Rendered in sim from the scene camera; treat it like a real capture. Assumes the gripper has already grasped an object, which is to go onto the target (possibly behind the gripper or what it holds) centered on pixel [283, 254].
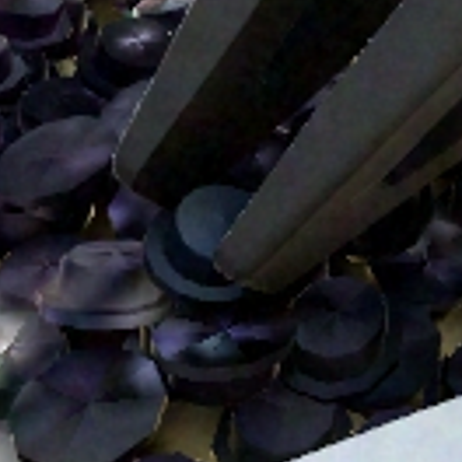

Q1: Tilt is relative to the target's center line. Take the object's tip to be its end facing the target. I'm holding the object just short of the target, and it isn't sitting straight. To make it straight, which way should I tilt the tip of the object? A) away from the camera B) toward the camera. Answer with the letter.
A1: B

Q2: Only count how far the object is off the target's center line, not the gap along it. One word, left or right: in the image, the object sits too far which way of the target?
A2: left

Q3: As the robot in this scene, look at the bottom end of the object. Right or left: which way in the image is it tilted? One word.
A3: left

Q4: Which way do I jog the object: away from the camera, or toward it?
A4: away
